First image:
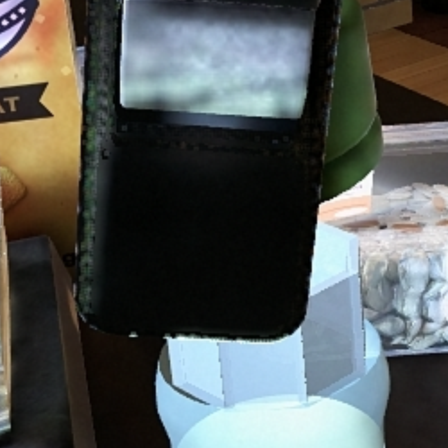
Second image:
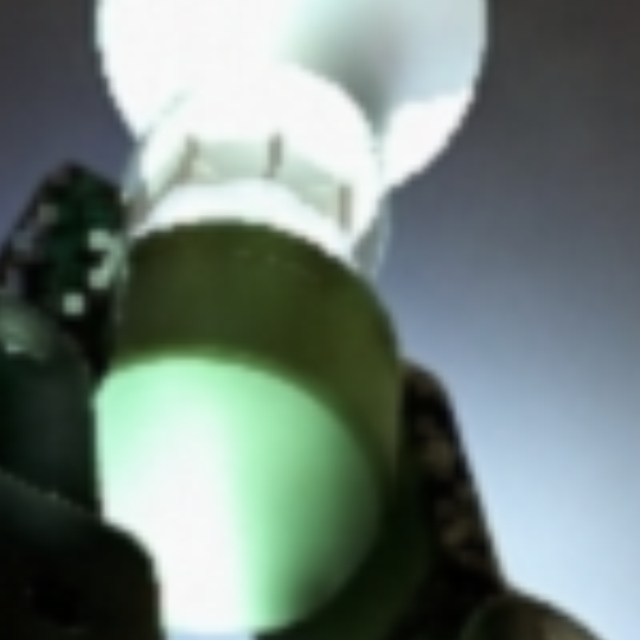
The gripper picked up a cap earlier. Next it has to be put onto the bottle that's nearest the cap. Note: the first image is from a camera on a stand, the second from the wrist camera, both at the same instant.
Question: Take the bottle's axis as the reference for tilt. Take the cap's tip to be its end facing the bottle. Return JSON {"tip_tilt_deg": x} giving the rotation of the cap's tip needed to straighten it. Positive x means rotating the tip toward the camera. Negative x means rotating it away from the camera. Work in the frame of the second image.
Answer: {"tip_tilt_deg": -5}
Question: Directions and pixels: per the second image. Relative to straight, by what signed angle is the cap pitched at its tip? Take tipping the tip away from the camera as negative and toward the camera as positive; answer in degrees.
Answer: +5°
